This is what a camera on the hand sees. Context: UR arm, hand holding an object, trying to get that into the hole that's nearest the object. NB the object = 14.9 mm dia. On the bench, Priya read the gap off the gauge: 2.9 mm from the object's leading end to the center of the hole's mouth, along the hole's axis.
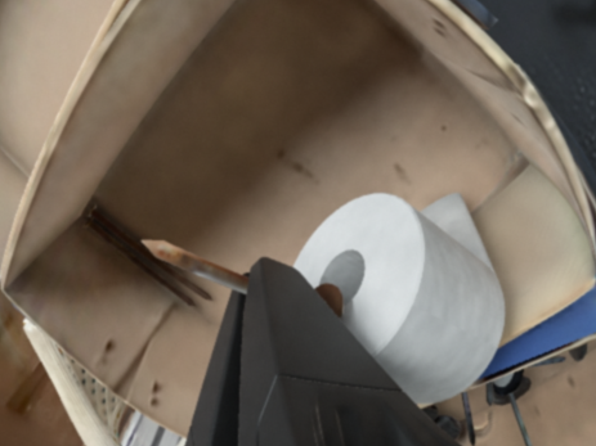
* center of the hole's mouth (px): (340, 279)
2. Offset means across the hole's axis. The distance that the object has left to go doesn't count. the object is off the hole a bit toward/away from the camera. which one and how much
toward, 5 mm
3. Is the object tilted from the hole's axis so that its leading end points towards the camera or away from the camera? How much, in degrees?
away, 1°
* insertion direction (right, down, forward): [0.75, 0.51, 0.43]
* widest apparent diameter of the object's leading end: 63 px
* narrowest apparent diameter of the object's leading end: 38 px
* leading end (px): (324, 315)
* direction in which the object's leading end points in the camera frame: [0.77, 0.45, 0.45]
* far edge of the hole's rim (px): (323, 272)
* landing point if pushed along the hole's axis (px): (333, 318)
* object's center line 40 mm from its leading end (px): (166, 251)
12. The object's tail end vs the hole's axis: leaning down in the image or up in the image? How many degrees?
down, 4°
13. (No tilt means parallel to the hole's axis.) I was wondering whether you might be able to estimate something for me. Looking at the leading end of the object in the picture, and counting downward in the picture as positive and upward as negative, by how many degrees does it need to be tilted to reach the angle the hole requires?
+4°
